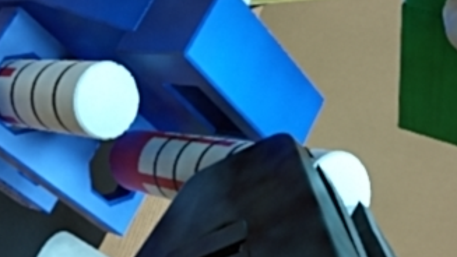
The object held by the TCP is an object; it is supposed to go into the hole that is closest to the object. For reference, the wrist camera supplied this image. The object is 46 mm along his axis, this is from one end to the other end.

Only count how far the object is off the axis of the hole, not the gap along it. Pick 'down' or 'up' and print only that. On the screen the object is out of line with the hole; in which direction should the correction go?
down
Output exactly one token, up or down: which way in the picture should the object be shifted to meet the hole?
down
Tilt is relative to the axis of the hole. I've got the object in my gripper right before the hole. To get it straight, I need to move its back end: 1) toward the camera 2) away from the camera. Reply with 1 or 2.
2
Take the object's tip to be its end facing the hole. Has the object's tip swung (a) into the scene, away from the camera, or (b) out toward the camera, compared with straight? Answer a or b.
a
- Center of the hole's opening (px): [117, 168]
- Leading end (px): [128, 158]
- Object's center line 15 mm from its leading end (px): [178, 167]
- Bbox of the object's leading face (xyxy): [104, 132, 151, 183]
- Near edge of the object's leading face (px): [105, 153]
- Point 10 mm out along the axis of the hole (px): [159, 177]
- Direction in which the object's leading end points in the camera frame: [-0.53, -0.04, 0.84]
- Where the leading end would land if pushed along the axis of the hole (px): [120, 156]
